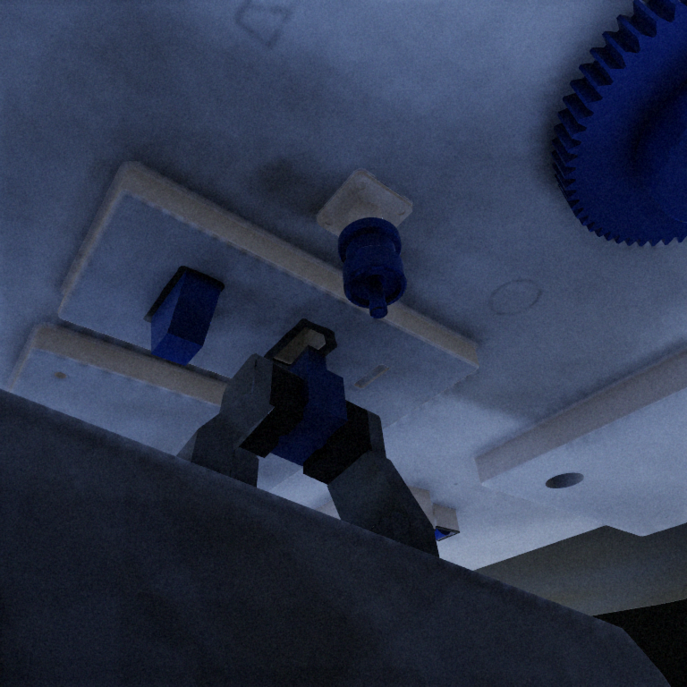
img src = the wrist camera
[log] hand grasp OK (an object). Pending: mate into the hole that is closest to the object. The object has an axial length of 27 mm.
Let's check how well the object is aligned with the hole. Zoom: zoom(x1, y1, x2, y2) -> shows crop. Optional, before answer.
zoom(210, 280, 440, 510)
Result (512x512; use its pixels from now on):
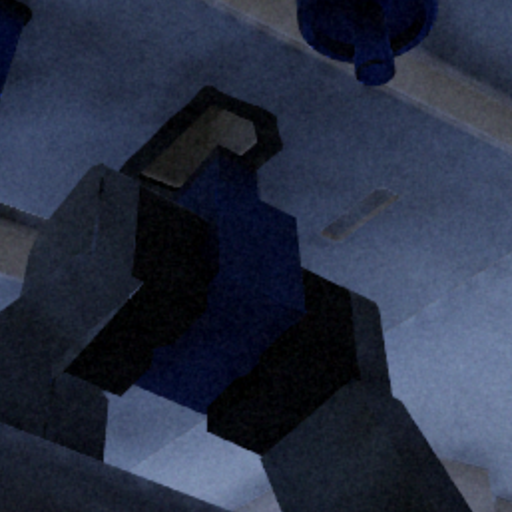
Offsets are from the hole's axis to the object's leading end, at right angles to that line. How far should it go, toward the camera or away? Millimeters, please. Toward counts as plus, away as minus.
+3.5 mm
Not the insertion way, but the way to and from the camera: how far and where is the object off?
3.5 mm too far from the camera
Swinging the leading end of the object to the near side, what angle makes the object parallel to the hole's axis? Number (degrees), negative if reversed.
13
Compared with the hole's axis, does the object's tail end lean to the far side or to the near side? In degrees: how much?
Near side, 13°
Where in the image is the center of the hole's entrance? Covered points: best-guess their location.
(204,154)
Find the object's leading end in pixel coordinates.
(208,196)
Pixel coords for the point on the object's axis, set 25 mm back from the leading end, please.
(209,335)
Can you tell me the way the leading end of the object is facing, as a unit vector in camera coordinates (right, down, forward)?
[-0.07, -0.61, 0.79]
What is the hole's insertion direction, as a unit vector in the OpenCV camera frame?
[-0.06, -0.78, 0.63]
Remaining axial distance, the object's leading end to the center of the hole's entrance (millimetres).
4.4 mm
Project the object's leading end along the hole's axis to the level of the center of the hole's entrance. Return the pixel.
(207,170)
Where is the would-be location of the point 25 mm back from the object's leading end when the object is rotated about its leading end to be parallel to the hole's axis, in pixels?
(210,363)
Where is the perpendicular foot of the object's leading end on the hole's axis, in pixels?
(204,181)
